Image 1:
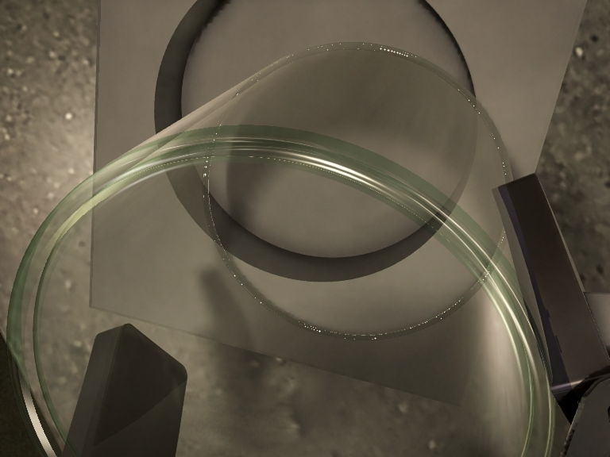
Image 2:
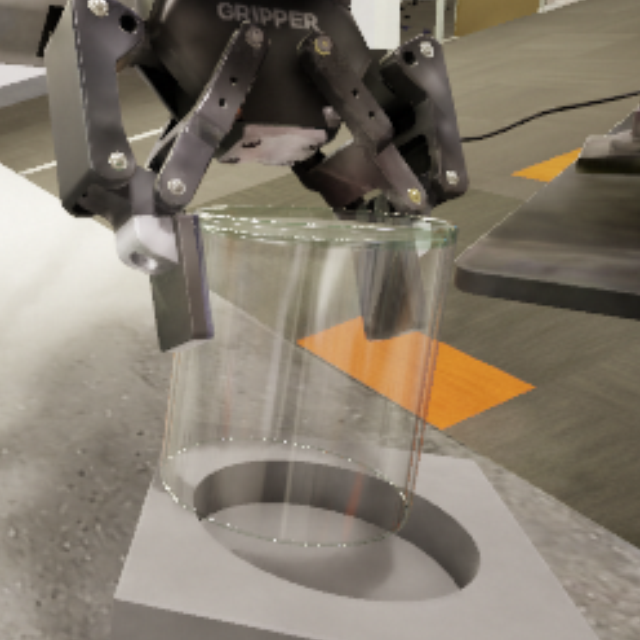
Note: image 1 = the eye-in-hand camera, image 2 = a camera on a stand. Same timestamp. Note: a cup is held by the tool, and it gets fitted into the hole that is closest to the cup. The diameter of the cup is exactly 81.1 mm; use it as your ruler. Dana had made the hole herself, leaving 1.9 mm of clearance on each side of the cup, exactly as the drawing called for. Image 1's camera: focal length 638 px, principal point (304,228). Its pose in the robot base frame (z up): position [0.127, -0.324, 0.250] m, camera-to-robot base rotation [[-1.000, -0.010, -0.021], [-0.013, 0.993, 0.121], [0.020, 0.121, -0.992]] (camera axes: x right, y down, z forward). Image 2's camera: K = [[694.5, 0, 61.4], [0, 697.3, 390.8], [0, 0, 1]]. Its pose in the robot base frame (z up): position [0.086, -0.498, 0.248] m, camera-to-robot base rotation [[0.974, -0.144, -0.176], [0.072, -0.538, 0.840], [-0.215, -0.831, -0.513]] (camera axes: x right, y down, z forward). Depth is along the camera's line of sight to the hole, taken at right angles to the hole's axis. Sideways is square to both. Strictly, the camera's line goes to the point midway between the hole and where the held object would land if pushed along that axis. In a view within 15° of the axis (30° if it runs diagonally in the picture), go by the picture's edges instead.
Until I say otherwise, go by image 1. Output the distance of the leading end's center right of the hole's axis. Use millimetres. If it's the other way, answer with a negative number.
12.1
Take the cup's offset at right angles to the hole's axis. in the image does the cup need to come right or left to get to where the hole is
left
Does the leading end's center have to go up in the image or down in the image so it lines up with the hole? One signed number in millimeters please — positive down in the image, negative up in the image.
-17.9
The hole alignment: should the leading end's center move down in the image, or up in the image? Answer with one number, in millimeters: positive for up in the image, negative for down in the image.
17.9
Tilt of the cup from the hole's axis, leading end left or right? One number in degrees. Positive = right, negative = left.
-1
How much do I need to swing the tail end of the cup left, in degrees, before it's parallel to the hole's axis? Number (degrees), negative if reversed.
1
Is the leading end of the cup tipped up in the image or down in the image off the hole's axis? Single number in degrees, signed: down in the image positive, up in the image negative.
-1
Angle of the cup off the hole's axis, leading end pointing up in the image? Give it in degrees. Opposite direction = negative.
1
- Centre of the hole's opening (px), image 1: (306,131)
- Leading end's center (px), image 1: (351,201)
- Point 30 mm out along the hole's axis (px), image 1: (275,159)
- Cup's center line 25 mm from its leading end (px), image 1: (335,236)
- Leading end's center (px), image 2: (279,486)
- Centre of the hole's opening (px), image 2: (328,518)
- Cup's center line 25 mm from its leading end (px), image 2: (289,418)
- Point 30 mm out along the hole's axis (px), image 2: (346,430)
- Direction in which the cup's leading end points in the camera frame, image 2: [-0.03, 0.95, 0.32]
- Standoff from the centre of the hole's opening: 0.7 mm
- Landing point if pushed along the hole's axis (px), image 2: (278,488)
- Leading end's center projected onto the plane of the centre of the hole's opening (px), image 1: (351,201)
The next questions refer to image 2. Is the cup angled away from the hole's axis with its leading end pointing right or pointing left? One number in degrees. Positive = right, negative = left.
1
